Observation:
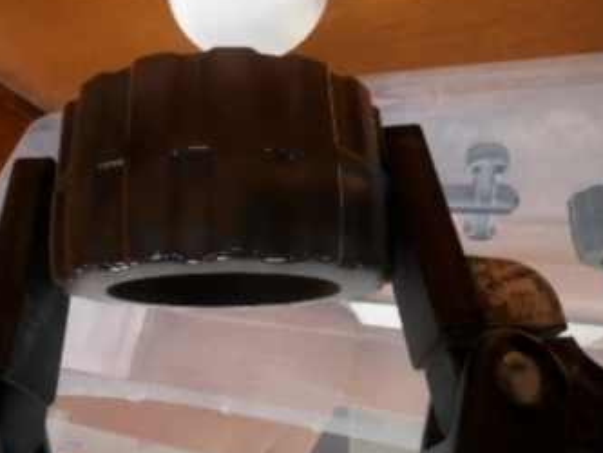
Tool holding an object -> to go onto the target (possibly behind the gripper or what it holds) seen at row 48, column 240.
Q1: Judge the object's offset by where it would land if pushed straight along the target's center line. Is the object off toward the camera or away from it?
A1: away
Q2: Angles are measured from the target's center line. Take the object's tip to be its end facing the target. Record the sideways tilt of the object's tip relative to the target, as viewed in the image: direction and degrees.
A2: Left, 6°
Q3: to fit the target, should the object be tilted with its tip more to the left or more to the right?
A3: right
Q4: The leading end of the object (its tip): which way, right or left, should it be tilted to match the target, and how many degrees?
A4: Right, 6°
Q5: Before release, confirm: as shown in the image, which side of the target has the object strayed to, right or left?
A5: Left
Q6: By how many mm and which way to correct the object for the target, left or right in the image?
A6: 2 mm right
